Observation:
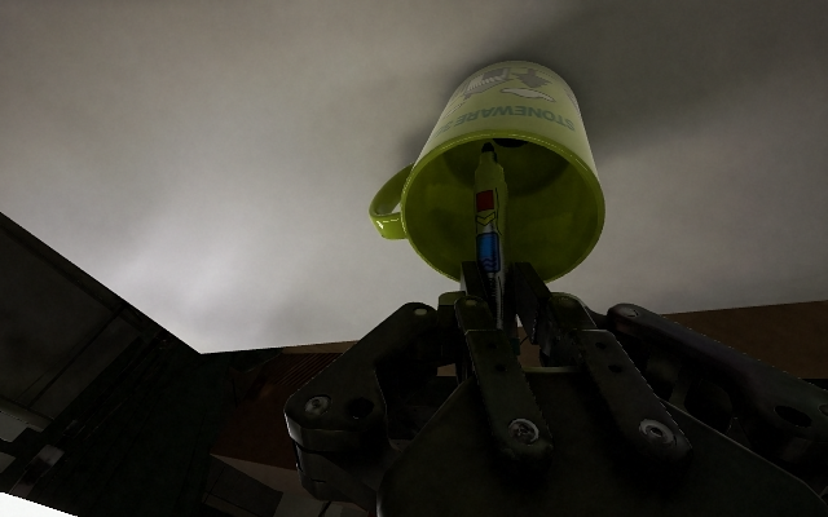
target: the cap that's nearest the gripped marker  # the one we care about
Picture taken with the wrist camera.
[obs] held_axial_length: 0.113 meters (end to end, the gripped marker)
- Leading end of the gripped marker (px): (487, 143)
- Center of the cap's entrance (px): (508, 138)
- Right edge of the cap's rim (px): (523, 141)
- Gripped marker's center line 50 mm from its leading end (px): (492, 233)
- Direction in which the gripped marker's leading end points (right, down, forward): [0.00, -0.98, 0.22]
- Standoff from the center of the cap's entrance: 4.9 mm
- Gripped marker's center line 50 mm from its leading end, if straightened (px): (464, 231)
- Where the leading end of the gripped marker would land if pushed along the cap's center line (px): (489, 134)
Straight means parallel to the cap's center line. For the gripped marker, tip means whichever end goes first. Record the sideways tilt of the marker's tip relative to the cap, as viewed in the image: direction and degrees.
Left, 15°
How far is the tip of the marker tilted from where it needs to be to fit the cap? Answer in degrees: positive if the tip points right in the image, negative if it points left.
-15°
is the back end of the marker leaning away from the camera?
no
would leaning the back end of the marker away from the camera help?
yes
